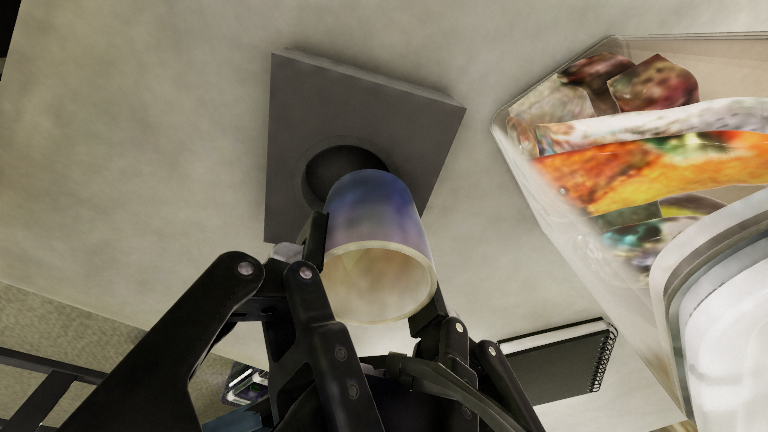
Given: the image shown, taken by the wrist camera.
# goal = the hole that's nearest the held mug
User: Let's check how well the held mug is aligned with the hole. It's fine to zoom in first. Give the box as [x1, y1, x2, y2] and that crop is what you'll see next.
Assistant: [250, 90, 490, 330]
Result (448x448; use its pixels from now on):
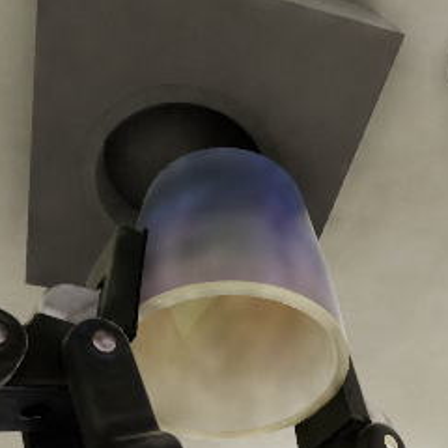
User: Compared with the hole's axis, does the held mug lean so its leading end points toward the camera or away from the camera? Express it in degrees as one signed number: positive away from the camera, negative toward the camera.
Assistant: -4
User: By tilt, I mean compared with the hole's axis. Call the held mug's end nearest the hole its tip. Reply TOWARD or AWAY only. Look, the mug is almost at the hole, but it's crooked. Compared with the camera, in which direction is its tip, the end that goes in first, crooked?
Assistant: TOWARD
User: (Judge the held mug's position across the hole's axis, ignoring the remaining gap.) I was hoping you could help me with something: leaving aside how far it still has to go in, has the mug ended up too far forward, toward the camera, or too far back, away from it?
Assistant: back
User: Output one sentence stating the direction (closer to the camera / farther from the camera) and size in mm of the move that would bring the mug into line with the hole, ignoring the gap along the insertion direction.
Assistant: Move it 6.7 mm closer to the camera.
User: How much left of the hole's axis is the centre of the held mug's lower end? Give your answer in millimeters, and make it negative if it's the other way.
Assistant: -14.4
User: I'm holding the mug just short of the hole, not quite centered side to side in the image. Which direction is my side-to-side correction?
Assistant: Leftward.
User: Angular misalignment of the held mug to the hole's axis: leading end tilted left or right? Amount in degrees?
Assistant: Right, 1 degree
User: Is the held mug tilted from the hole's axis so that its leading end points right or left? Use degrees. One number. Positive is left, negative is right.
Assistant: -1
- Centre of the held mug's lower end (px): (223, 213)
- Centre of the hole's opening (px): (182, 184)
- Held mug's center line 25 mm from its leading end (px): (224, 262)
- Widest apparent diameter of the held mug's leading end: 155 px
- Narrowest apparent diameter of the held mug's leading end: 125 px
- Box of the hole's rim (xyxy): [95, 102, 266, 251]
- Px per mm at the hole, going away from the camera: 2.5
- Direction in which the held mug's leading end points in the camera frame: [-0.05, -0.63, 0.78]
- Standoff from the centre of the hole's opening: 8.5 mm
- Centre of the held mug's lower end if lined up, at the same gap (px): (181, 196)
